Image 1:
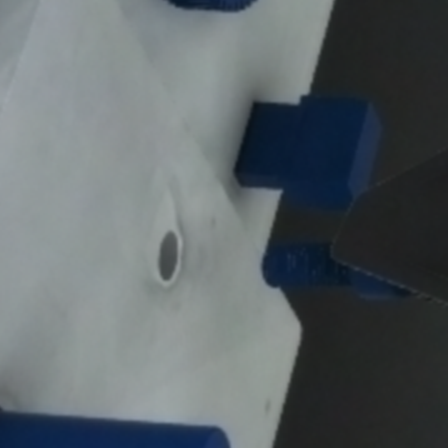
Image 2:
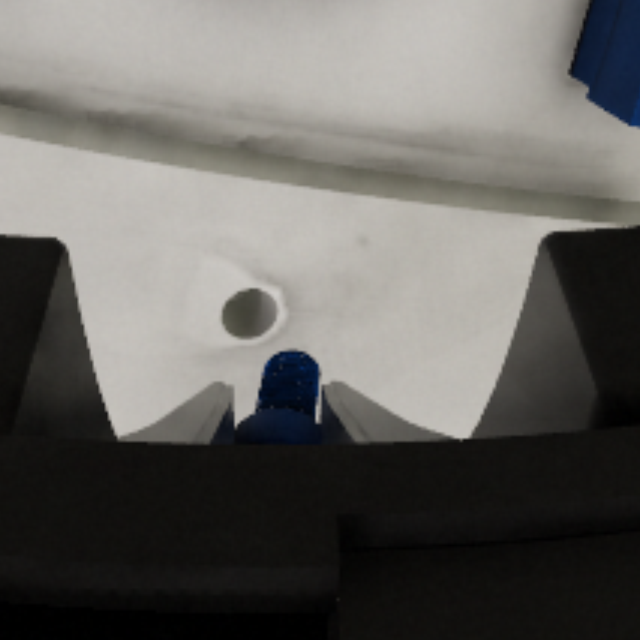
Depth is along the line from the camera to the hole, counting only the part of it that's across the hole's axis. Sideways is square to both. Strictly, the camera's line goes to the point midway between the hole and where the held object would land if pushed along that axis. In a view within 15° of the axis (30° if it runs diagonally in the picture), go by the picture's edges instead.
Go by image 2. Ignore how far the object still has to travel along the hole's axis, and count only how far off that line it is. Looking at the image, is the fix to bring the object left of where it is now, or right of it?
The fix is to bring it left.
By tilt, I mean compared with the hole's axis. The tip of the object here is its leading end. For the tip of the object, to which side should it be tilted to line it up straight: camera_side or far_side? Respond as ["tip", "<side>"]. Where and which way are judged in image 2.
["tip", "camera_side"]
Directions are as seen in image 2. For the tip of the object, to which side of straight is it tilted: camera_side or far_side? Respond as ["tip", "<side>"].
["tip", "far_side"]
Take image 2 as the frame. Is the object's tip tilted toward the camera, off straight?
No.
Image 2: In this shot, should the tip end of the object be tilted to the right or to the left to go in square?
It should be tilted to the left.
